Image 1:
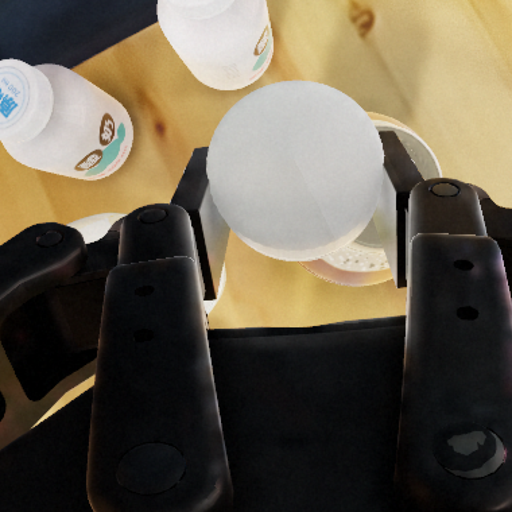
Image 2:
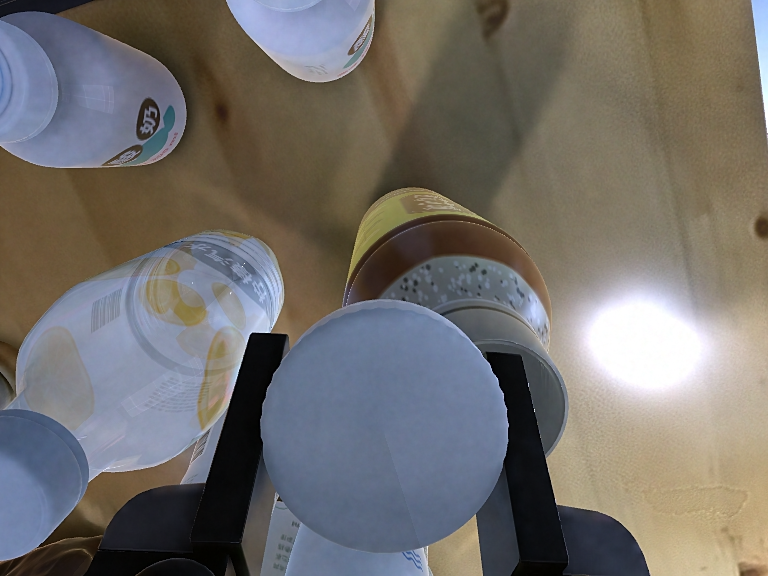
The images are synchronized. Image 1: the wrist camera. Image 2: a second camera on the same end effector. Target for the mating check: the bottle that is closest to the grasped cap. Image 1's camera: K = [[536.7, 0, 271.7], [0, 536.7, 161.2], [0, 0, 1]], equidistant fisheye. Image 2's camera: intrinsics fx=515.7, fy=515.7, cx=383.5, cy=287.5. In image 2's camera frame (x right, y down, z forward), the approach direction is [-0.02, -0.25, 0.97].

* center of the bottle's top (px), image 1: [381, 186]
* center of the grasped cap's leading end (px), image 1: [298, 180]
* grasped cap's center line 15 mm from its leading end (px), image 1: [294, 160]
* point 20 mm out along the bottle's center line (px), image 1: [394, 180]
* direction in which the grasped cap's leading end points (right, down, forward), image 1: [0.10, 0.31, 0.94]
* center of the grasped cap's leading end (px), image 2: [383, 405]
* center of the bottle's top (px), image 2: [486, 413]
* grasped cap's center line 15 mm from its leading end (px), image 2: [384, 432]
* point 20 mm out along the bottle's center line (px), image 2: [513, 474]
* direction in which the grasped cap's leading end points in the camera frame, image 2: [-0.01, -0.05, 1.00]
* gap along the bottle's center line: 5 mm
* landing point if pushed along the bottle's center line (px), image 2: [383, 392]
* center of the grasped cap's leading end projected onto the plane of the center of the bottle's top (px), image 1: [298, 182]

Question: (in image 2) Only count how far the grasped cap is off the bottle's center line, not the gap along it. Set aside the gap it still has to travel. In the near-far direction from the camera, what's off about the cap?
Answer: It's too near the camera.

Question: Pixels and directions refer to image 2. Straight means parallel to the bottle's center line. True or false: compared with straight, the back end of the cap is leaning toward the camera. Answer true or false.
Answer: true

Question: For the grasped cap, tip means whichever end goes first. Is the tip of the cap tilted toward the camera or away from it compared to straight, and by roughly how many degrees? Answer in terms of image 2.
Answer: Away from the camera, 11°

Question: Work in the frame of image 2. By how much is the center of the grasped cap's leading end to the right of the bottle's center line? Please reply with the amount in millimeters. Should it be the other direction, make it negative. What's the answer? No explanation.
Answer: -18

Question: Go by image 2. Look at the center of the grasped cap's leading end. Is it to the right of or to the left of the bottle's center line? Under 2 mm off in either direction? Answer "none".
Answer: left
